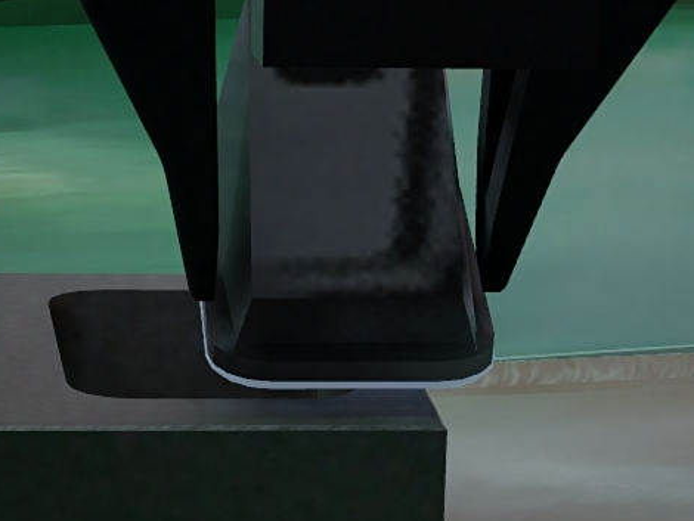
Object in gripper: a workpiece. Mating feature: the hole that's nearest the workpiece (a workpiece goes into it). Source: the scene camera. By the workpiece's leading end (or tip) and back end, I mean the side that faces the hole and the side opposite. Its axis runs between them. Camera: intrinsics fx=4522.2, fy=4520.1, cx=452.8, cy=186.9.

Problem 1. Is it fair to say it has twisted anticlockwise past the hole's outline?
No
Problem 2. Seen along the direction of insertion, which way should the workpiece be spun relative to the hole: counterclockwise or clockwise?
It should be spun counterclockwise.
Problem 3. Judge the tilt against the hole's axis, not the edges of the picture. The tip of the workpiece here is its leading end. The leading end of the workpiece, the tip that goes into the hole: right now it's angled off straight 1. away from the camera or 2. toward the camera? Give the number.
1
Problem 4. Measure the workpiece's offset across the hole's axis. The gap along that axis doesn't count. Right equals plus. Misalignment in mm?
21.7 mm
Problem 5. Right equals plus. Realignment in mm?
-21.7 mm
